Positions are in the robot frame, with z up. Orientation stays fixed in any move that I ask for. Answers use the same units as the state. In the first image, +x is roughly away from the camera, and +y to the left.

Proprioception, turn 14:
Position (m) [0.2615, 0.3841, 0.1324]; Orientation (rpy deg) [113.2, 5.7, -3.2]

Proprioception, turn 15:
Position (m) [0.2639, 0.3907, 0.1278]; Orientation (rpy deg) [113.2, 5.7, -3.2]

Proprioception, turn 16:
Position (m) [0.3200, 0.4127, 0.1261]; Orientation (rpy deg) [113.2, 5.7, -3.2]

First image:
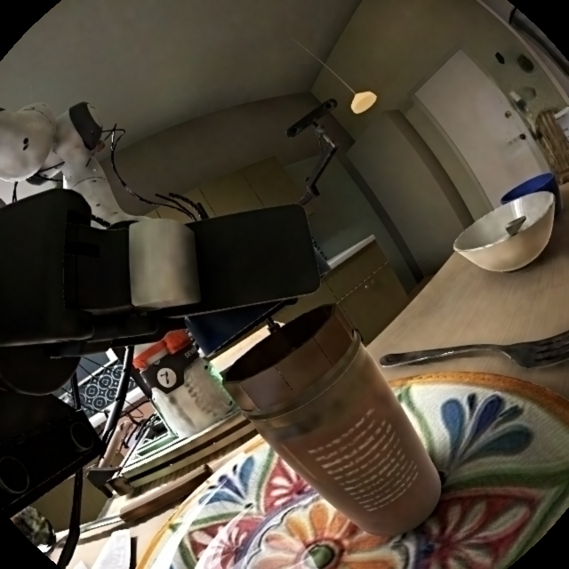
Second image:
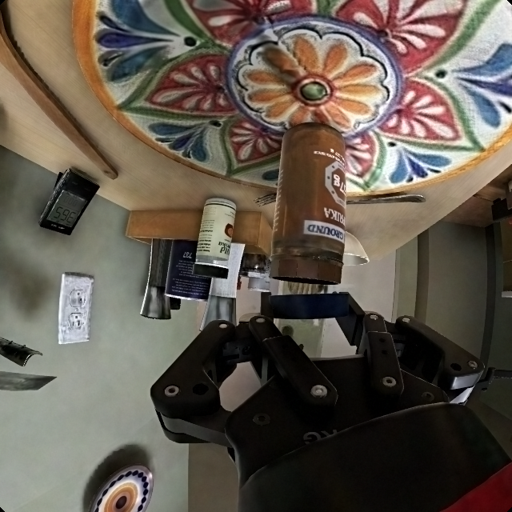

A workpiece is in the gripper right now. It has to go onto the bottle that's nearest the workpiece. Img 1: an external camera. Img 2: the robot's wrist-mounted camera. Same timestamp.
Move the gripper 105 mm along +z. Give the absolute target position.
[0.3200, 0.4127, 0.2311]
